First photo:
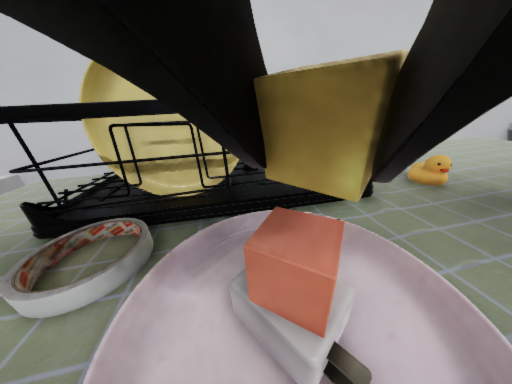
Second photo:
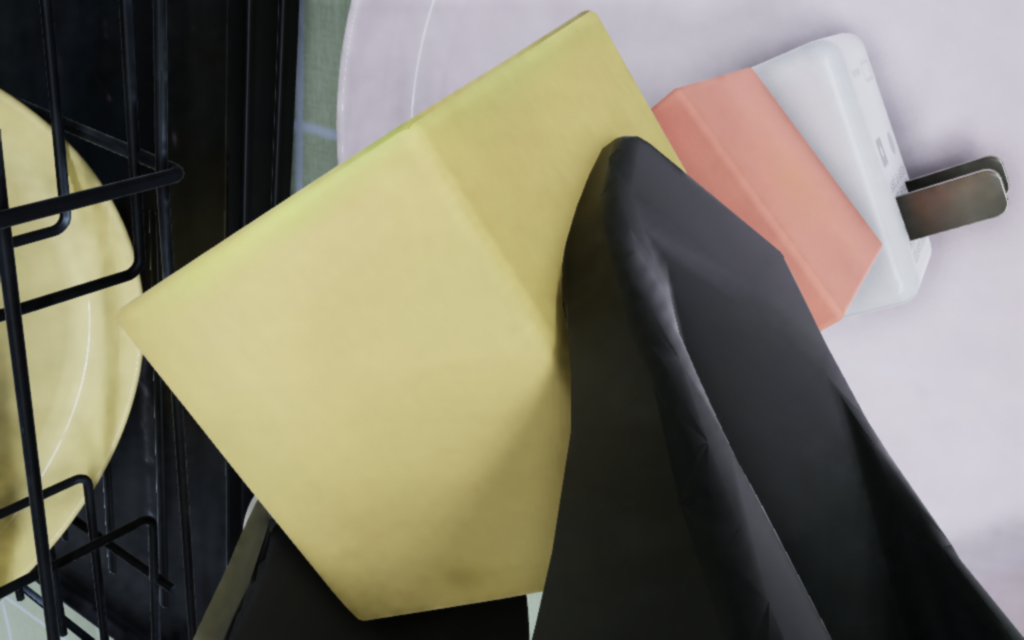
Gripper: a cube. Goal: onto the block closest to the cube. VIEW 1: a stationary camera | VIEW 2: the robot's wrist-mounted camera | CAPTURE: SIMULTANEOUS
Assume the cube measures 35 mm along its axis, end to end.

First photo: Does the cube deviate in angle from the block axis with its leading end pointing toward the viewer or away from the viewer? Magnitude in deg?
10.9° away

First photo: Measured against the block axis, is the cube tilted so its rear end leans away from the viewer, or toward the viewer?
toward

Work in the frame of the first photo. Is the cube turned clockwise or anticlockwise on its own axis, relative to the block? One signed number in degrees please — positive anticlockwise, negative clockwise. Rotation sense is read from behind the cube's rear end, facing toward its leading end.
-11.4

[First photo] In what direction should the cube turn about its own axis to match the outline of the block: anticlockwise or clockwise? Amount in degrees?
11.4° anticlockwise

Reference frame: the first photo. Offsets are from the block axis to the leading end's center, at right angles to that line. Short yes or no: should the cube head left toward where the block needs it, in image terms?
Yes

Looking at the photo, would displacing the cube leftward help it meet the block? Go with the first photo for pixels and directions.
Yes
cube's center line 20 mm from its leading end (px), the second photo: [462, 330]

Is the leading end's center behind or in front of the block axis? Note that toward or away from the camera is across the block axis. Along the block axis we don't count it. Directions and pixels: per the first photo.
behind

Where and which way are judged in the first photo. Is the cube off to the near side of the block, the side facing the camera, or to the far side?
far
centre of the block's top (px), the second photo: [652, 276]
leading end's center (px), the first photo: [323, 168]

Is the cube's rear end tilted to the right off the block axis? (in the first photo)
no
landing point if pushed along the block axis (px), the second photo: [638, 185]
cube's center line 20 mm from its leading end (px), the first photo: [326, 115]
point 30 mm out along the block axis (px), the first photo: [301, 165]
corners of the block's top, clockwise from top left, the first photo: [275, 205], [345, 220], [337, 279], [242, 245]
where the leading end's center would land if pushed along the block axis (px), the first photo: [317, 222]

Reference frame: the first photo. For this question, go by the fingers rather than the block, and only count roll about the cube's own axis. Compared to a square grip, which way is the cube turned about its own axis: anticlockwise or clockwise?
clockwise
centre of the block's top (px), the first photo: [297, 232]
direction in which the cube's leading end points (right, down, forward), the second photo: [0.38, -0.48, 0.79]
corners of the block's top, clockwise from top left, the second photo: [492, 241], [676, 84], [847, 318], [632, 436]
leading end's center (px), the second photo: [544, 235]

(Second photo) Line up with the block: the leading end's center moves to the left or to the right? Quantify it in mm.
2.7 mm right

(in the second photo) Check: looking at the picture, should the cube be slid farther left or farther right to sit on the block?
Farther right

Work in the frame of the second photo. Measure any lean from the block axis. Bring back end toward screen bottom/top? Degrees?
Toward screen top, 8.8°

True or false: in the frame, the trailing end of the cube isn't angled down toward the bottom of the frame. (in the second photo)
False
